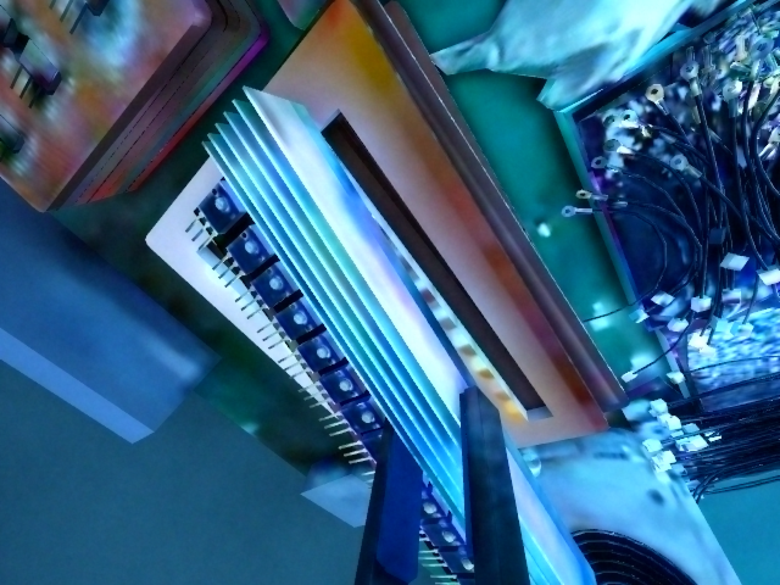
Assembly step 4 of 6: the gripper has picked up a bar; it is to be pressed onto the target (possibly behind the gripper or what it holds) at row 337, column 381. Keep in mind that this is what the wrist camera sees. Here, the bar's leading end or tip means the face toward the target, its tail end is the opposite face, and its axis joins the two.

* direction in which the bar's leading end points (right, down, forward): [0.34, -0.34, 0.88]

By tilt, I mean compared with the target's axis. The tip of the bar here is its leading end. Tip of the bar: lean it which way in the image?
Left

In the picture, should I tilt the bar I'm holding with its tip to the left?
Yes
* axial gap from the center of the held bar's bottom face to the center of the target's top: 53.4 mm

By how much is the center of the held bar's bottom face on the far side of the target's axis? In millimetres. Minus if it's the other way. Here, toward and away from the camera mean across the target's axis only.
-18.7

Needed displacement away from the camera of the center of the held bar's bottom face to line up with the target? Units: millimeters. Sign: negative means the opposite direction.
18.7
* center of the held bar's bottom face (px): [398, 387]
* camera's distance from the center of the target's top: 22.0 cm

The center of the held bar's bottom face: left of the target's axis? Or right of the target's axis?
right

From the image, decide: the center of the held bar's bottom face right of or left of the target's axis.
right

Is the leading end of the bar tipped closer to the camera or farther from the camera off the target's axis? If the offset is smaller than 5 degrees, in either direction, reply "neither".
farther

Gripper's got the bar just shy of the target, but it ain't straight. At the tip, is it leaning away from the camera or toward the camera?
Away
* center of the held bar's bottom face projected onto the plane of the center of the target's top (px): [412, 325]
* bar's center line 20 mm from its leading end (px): [385, 413]
